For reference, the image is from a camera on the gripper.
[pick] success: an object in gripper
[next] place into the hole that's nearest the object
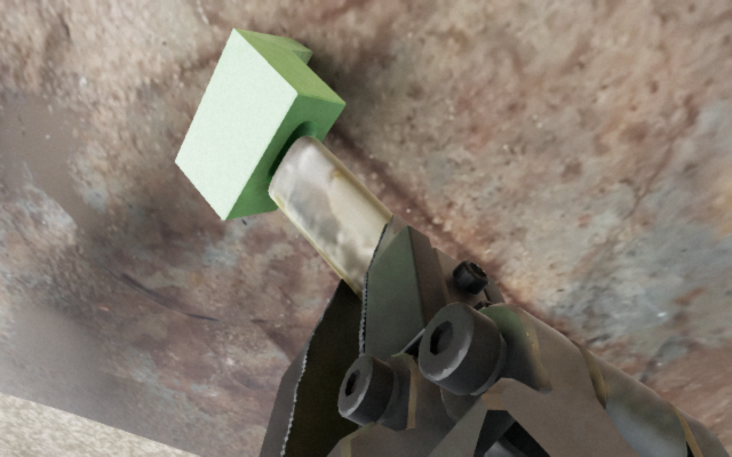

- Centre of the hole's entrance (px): (292, 154)
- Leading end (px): (290, 166)
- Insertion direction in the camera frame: [-0.67, -0.71, 0.23]
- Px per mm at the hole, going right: 3.2
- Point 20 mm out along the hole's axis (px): (333, 198)
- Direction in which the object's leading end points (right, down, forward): [-0.65, -0.67, 0.35]
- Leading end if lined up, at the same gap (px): (297, 159)
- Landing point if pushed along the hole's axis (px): (285, 160)

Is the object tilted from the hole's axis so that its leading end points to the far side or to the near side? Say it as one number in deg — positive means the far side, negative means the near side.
7

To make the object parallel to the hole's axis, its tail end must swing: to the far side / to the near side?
Far side

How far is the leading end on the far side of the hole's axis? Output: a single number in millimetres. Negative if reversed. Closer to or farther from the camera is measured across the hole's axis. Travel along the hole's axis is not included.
0.1

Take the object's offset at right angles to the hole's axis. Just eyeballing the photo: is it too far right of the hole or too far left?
It's too far left.

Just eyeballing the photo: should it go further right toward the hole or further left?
It should go further right.
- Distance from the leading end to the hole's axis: 2.9 mm
